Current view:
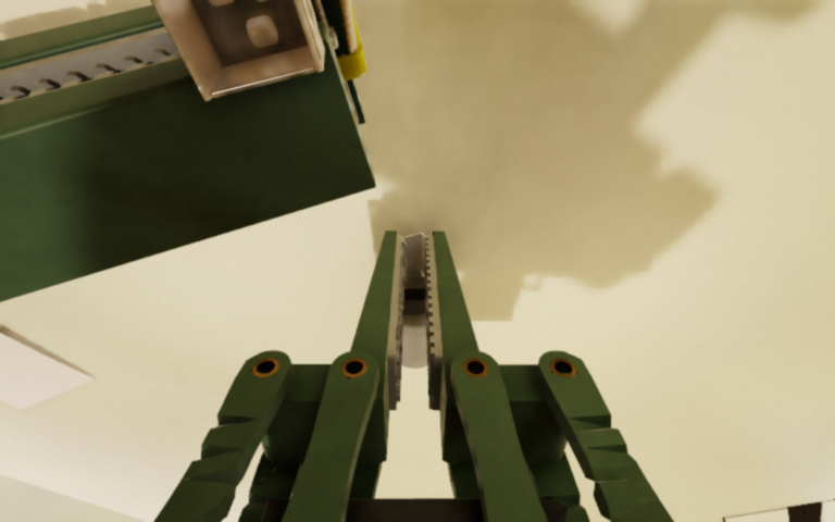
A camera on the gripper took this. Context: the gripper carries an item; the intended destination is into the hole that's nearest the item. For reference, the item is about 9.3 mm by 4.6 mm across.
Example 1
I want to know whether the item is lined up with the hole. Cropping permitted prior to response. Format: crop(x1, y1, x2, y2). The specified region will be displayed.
crop(350, 220, 460, 330)
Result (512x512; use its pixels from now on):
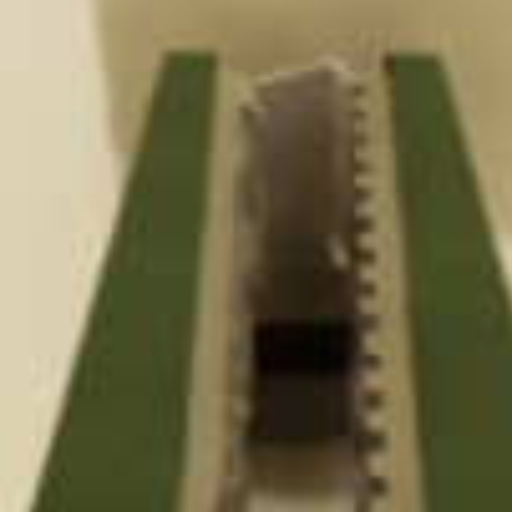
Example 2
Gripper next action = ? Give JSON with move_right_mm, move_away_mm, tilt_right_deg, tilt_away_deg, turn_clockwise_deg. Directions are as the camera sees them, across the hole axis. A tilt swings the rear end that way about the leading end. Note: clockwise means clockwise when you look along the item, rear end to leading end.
{"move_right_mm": -0.7, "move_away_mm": -8.2, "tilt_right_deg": -2, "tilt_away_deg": -1, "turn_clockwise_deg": 24}
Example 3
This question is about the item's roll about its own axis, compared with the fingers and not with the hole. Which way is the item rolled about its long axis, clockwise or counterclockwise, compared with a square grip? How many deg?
23° counterclockwise
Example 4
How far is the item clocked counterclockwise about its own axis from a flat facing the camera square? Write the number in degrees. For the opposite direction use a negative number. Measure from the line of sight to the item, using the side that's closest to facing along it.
23
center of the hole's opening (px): (293, 349)
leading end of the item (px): (297, 259)
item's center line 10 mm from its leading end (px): (297, 173)
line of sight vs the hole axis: 45°
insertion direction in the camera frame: [0.03, 0.76, 0.65]
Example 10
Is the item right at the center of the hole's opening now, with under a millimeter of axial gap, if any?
no
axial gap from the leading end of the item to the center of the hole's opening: 3.3 mm
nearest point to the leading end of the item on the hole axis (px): (292, 322)
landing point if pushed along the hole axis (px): (298, 285)
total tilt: 2°
